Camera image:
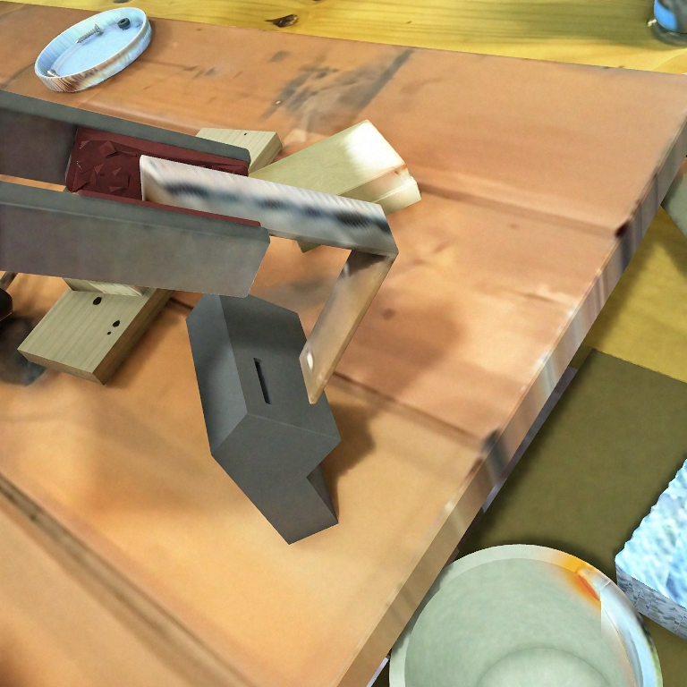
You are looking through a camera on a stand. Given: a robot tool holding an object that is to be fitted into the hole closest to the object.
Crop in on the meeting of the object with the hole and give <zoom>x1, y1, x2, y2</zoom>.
<zoom>200, 240, 500, 540</zoom>
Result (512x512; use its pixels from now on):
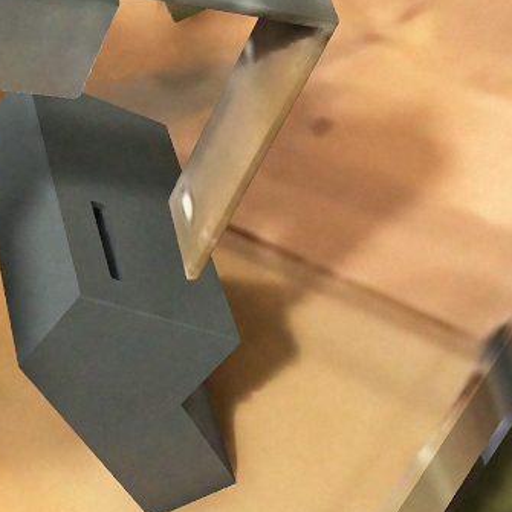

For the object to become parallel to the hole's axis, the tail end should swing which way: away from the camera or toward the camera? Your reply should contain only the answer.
Away

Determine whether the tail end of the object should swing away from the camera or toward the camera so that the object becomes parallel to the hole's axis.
Away

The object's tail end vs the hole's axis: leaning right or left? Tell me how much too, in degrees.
9° left

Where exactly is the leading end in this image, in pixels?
(181, 239)

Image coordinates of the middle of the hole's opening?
(108, 240)

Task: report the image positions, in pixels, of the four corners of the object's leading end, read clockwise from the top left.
(166, 199), (177, 201), (197, 281), (185, 280)

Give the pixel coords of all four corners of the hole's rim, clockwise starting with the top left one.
(90, 200), (106, 205), (128, 283), (111, 278)

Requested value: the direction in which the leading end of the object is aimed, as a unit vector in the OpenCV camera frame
[-0.39, 0.65, 0.65]

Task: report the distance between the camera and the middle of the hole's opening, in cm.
23.9 cm

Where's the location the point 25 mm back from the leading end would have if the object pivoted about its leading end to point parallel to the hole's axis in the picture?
(263, 147)

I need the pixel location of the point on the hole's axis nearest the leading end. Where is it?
(137, 206)

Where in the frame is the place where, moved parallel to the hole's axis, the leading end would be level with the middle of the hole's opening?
(152, 273)

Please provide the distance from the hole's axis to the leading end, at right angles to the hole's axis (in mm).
10
